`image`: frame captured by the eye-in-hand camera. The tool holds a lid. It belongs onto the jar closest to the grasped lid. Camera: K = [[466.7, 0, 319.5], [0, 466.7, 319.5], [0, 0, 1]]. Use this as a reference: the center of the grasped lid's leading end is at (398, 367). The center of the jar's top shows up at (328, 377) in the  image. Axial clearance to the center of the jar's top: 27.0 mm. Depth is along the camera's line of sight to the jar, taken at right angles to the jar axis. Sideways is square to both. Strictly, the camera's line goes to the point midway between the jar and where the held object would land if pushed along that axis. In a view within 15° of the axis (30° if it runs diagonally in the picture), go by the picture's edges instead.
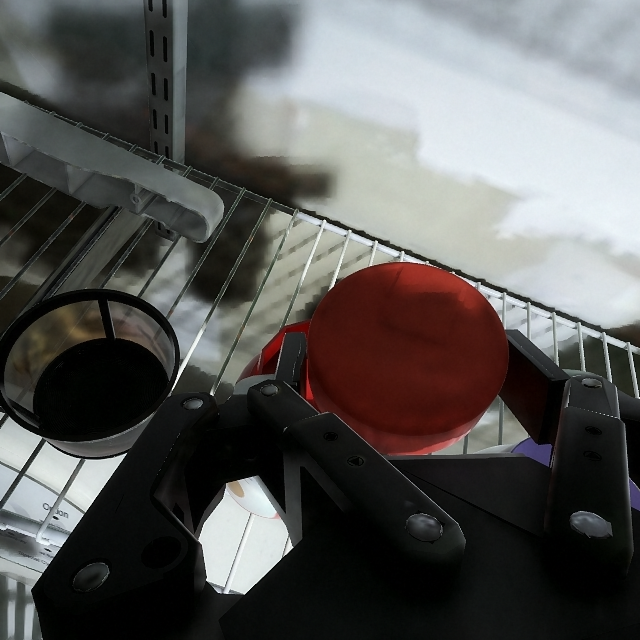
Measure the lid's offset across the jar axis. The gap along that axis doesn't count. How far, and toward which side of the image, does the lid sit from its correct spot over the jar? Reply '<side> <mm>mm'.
right 18mm
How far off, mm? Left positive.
-18 mm
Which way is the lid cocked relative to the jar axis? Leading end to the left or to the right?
Right
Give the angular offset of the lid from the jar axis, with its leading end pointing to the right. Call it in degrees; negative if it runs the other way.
12
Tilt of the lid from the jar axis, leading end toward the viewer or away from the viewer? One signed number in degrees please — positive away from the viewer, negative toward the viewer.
11
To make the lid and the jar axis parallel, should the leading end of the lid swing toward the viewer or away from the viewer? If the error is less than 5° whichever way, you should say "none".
Toward
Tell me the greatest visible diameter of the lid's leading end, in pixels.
184
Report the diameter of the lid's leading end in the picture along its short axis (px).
161
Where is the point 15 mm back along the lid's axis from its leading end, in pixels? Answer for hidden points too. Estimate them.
(403, 347)
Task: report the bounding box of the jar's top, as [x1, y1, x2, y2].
[258, 318, 394, 447]
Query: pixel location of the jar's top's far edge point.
(364, 333)
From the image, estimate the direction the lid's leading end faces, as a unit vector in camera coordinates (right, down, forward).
[0.03, 0.52, 0.85]
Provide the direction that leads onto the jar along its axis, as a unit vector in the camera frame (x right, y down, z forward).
[-0.25, 0.53, 0.81]
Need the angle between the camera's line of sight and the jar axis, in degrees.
30
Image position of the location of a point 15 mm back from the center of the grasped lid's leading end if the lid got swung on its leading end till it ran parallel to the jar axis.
(415, 347)
